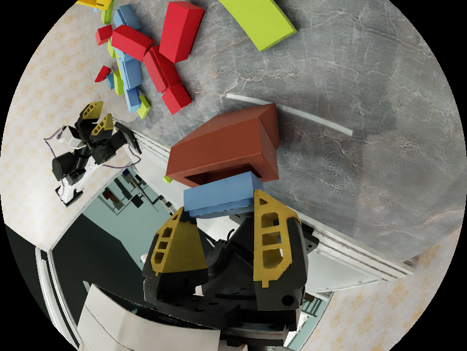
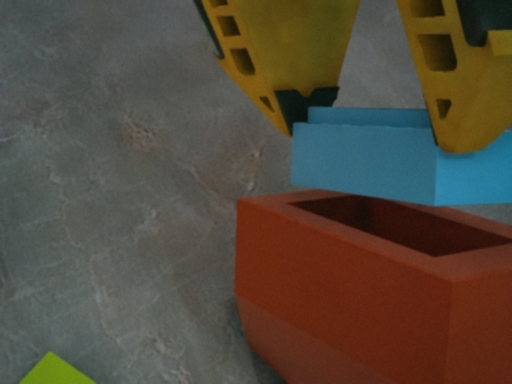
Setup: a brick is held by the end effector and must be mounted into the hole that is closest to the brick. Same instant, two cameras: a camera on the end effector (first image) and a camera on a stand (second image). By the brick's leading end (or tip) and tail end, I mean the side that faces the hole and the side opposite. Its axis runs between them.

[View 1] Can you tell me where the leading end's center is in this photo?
(222, 186)

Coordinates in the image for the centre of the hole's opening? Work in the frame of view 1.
(222, 177)

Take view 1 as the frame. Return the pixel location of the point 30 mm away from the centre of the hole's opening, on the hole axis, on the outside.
(221, 210)

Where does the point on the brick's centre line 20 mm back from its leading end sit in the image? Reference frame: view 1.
(224, 208)

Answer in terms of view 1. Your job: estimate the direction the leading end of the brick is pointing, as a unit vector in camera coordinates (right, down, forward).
[-0.12, -0.92, 0.37]

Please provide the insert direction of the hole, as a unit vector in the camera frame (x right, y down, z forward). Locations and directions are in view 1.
[0.01, -0.92, 0.38]

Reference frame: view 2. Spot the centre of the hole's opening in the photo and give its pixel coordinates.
(394, 221)

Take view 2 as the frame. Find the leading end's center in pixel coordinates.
(397, 193)

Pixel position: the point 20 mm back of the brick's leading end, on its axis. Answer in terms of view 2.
(400, 123)

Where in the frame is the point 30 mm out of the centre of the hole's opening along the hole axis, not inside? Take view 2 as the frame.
(402, 118)

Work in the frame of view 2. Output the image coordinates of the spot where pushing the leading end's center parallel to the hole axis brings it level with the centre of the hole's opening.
(395, 220)

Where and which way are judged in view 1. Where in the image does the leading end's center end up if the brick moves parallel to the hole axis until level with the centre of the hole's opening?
(222, 177)

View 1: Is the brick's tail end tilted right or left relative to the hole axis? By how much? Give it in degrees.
right, 7°

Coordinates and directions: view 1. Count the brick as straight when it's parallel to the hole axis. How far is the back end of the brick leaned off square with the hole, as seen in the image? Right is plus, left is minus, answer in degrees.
7°

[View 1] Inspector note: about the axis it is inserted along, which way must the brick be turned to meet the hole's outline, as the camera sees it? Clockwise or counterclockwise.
counterclockwise

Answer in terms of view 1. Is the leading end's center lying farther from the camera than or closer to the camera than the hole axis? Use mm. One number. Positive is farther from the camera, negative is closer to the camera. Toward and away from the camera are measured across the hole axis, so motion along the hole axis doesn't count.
0

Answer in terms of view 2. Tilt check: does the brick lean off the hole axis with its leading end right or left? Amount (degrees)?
right, 1°
